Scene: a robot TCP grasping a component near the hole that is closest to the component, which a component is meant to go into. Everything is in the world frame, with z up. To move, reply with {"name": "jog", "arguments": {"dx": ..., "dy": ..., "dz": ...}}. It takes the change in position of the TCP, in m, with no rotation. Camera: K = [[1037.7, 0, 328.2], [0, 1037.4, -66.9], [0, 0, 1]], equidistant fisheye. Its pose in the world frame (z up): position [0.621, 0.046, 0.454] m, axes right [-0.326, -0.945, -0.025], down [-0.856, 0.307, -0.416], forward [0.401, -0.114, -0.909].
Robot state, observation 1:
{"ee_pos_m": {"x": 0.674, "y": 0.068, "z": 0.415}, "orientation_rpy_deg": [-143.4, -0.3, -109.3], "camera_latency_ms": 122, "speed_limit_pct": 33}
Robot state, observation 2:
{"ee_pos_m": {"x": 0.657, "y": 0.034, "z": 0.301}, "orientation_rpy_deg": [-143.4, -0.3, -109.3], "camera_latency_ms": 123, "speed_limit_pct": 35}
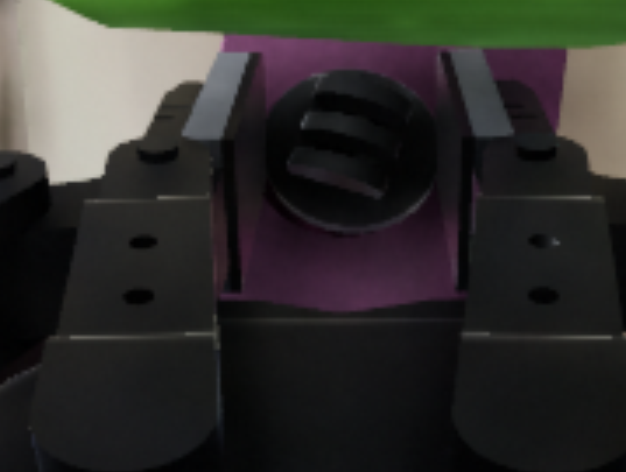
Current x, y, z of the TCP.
{"x": 0.657, "y": 0.034, "z": 0.301}
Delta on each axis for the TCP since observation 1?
{"x": -0.017, "y": -0.034, "z": -0.114}
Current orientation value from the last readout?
[-143.4, -0.3, -109.3]
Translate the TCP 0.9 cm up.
{"name": "jog", "arguments": {"dx": 0.000, "dy": 0.000, "dz": 0.009}}
